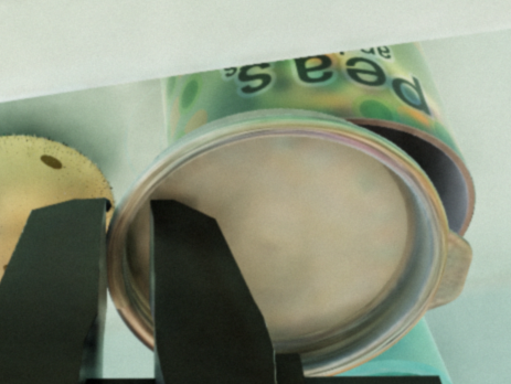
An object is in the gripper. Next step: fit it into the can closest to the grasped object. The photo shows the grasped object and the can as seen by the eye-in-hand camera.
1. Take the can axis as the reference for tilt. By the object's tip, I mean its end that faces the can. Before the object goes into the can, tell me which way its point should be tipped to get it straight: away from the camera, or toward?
Toward
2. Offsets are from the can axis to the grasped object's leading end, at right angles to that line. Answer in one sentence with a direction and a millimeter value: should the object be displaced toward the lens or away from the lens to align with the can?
It should be displaced 14.1 mm away from the lens.
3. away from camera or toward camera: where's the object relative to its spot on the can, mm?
toward camera, 14.1 mm
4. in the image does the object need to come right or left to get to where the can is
right
